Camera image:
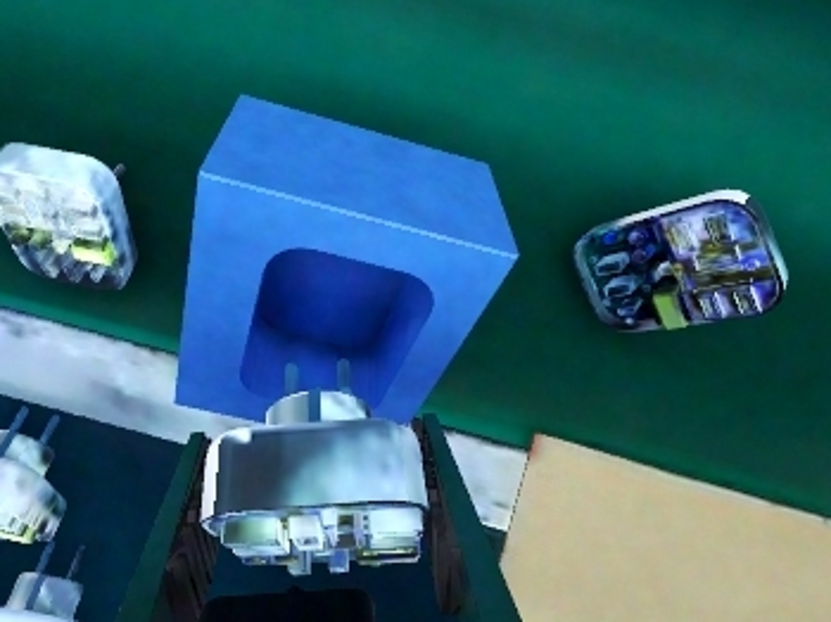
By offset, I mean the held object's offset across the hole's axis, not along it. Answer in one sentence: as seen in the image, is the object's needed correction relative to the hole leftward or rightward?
Its needed correction is rightward.

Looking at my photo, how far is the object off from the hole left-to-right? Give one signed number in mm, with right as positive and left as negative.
-3 mm

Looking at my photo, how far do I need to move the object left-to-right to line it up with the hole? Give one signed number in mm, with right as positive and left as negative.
+3 mm

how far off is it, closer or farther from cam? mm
farther, 5 mm

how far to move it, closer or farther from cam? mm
closer, 5 mm

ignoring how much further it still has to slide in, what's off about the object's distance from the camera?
it's too far

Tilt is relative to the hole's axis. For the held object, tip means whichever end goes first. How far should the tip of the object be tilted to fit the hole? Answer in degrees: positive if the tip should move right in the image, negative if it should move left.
+8°

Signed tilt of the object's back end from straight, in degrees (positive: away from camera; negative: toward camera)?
+12°

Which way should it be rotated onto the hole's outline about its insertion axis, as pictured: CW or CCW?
CW

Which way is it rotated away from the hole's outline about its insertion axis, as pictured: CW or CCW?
CCW
